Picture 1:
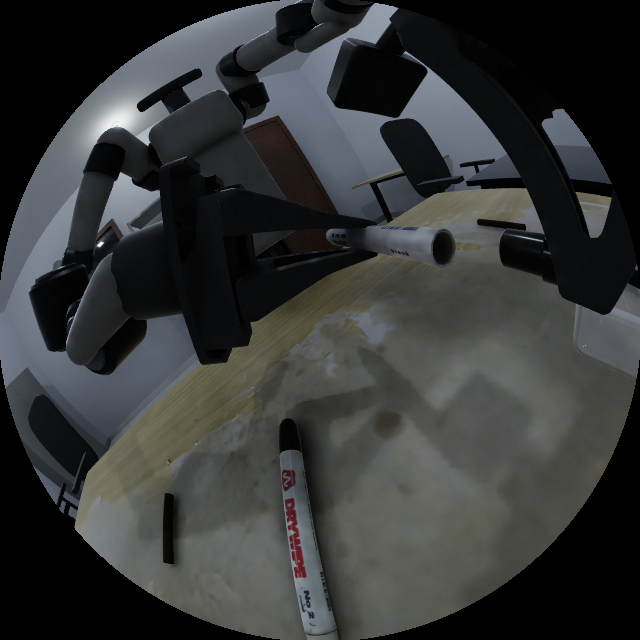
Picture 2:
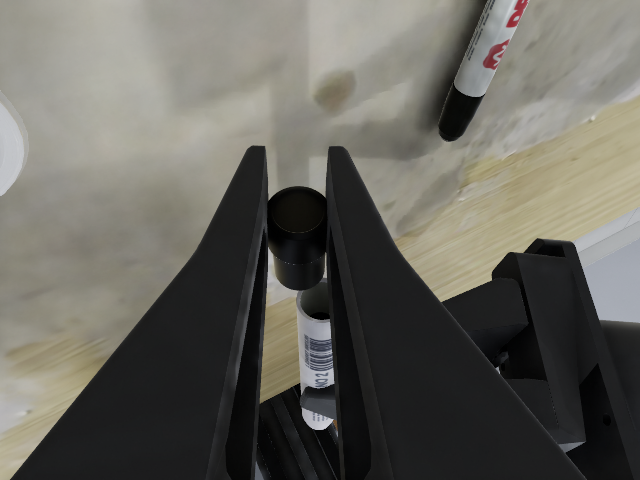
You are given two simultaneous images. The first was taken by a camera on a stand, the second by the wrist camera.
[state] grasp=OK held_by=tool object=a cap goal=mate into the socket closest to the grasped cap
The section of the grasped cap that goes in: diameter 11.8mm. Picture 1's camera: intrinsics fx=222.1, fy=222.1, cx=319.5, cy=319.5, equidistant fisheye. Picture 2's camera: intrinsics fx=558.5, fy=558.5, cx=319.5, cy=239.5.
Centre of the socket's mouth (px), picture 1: (444, 248)
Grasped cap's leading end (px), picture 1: (506, 247)
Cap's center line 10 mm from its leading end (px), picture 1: (535, 253)
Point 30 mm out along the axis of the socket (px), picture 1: (521, 266)
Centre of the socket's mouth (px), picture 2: (322, 299)
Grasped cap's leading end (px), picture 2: (299, 269)
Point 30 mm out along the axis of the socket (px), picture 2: (323, 237)
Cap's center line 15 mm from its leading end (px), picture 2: (298, 235)
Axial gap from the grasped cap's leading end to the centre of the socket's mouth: 2.2 cm
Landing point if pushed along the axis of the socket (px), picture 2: (301, 312)
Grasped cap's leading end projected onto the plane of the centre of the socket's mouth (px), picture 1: (454, 238)

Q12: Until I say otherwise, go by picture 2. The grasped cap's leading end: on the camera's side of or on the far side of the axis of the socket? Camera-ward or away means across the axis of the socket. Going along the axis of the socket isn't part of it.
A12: Camera's side

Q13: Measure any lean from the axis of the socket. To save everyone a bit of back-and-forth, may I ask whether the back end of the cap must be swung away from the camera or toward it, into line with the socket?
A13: Away

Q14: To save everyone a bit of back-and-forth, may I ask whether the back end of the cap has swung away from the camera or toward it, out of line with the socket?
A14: Toward

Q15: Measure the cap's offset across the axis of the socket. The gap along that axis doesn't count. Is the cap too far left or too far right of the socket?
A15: left

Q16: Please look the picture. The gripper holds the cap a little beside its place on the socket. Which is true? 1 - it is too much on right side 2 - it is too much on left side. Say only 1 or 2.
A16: 2
